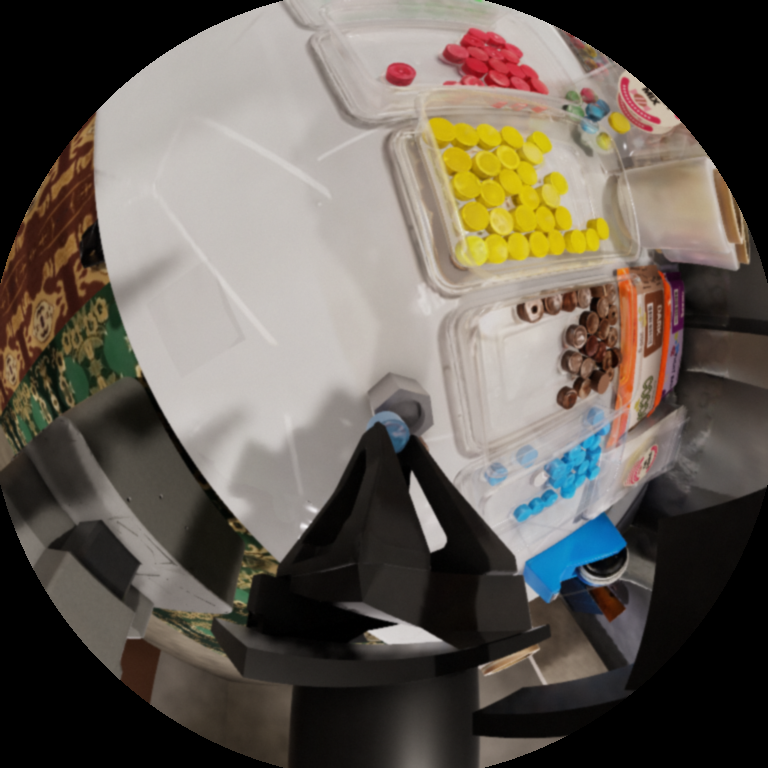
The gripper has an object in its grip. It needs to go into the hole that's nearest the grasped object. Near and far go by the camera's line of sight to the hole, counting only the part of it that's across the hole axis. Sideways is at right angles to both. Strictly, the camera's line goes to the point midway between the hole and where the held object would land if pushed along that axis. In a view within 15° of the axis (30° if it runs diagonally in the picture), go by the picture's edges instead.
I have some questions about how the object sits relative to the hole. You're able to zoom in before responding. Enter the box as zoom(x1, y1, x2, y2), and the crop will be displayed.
zoom(330, 340, 470, 480)
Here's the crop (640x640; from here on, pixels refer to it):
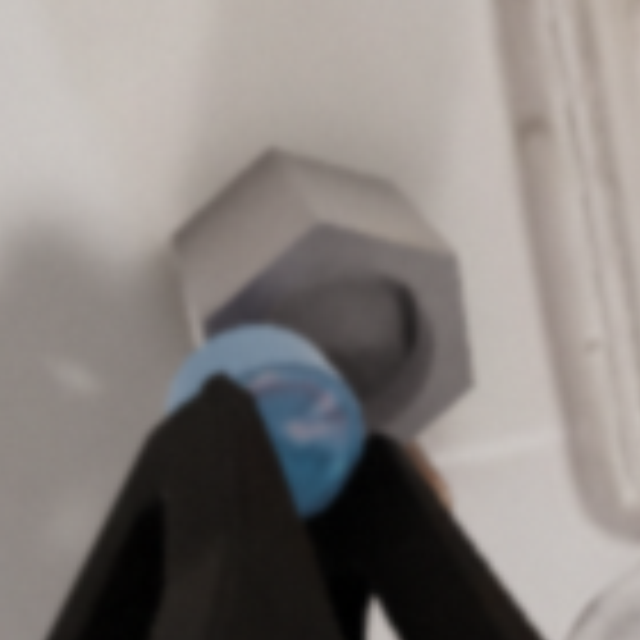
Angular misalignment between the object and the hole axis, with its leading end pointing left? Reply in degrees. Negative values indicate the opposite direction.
5.1
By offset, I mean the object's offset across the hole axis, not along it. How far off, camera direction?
6 mm too close to the camera.
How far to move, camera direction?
6 mm away from the camera.
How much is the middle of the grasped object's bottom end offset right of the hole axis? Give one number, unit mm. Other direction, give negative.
-12
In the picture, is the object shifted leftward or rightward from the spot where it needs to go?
It's shifted leftward.
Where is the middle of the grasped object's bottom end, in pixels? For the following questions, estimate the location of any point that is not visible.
(249, 402)
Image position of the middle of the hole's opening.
(343, 357)
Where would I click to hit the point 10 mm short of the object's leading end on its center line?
(273, 442)
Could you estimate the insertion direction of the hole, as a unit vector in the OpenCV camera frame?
[-0.17, -0.32, 0.93]
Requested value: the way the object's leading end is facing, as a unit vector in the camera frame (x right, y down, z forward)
[-0.25, -0.28, 0.93]
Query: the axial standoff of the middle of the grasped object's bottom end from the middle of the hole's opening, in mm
10
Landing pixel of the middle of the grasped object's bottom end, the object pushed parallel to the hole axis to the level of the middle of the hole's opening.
(234, 362)
